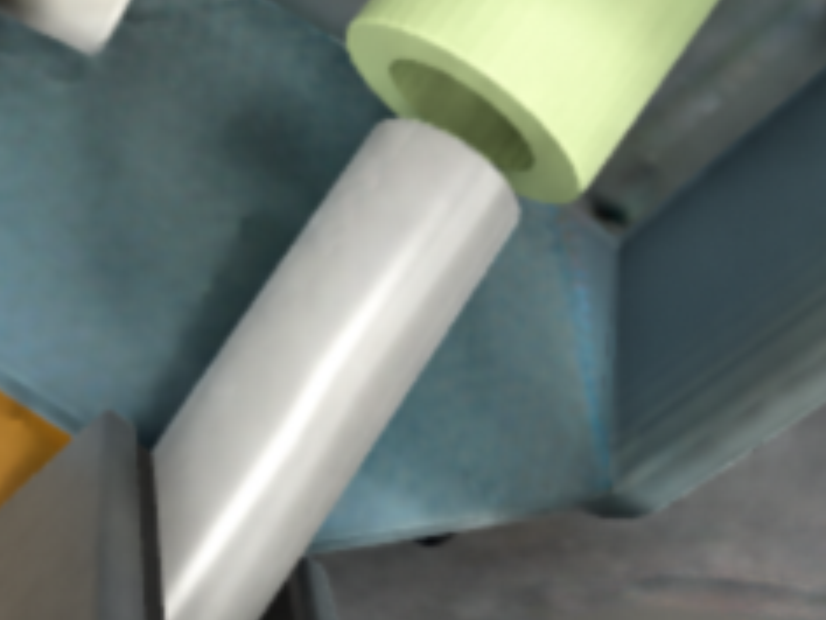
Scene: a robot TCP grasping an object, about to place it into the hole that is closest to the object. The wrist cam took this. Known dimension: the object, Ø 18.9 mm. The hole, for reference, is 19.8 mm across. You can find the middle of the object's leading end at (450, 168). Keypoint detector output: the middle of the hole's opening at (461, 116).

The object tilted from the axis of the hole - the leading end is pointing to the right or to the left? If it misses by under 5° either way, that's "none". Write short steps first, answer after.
Leading end at (450, 168)
50 mm back along its center line: (198, 545)
If it were straight, that would be at (184, 535)
The difference has a component of 17.1 px to the right
At about 9.43 px/mm, that's 17.1 / 9.43 = 1.8 mm
Its rear end leans asin(1.8 / 50) = 2° that way, so its leading end points to the left
So: none
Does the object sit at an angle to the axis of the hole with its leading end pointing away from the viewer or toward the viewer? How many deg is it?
6° away
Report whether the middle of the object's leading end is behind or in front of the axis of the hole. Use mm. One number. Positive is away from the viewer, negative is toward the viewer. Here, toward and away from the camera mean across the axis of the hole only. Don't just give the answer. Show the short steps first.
Leading end at (450, 168), hole at (461, 116)
Gap along the axis ≈ 6.3 mm
Pushed straight in, it lands at (481, 125)
Its miss has a component of 4.6 px toward the viewer
Scale that way ≈ 2.73 px/mm
Offset = 4.6 / 2.73 = 1.7 mm
So: -1.7
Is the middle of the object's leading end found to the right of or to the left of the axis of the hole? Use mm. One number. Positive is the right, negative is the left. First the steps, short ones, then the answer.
Leading end at (450, 168), hole at (461, 116)
Gap along the axis ≈ 6.3 mm
Pushed straight in, it lands at (481, 125)
Its miss has a component of 22.1 px to the right
Scale that way ≈ 8.88 px/mm
Offset = 22.1 / 8.88 = 2.5 mm
So: 2.5
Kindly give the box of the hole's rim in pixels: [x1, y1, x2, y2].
[388, 58, 534, 171]
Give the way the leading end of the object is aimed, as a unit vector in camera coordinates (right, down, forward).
[0.54, -0.83, 0.13]
